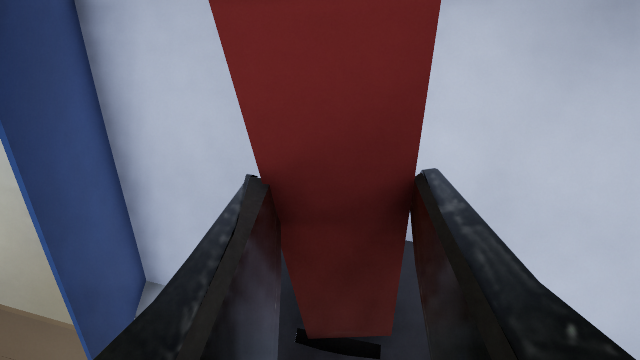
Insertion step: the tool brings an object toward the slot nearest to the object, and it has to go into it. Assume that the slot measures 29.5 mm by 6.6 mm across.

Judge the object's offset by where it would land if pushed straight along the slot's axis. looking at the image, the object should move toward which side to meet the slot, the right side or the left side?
the left side

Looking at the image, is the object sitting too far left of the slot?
No

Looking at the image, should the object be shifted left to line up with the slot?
Yes

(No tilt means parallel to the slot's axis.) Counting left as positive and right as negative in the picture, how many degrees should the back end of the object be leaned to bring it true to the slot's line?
-8°

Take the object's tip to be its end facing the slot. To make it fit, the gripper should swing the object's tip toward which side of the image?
Left

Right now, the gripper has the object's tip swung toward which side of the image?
Right

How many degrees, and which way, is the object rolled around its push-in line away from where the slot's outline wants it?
9° counterclockwise.

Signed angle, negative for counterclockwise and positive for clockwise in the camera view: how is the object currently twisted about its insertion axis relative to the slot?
-9°

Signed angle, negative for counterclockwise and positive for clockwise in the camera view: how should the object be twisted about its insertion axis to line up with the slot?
9°

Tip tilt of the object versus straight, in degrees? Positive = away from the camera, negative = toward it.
+17°

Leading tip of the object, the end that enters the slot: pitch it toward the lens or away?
Toward the lens

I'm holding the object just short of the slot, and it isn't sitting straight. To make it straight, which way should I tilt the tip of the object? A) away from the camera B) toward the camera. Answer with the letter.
B
